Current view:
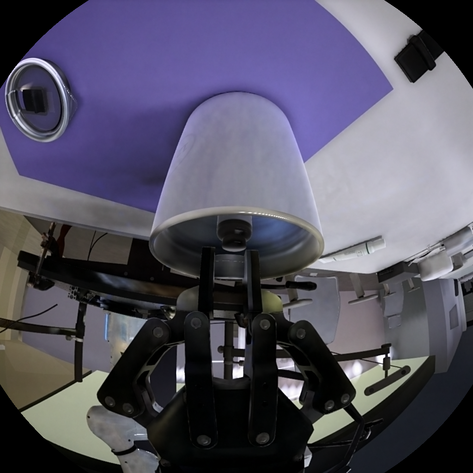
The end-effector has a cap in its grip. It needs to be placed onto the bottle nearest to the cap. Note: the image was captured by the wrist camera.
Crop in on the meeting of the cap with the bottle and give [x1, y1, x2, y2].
[180, 200, 280, 300]
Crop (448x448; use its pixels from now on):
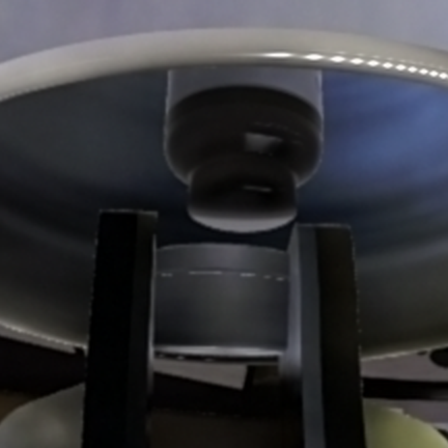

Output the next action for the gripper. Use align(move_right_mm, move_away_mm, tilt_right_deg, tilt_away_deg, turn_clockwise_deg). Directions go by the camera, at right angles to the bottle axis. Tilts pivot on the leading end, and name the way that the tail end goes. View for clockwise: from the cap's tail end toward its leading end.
align(2.7, -0.2, 0, -11, 0)

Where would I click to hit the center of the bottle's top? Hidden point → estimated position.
(242, 210)

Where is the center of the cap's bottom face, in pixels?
(222, 257)

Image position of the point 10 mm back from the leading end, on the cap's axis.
(220, 327)

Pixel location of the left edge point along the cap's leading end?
(148, 255)

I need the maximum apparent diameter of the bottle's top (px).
109 px

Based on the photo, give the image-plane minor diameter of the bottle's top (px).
45 px

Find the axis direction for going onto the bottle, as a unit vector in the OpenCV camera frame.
[0.01, -0.89, 0.46]

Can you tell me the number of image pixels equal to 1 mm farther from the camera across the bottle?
2.8

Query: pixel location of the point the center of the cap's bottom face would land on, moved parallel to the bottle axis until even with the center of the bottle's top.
(224, 210)
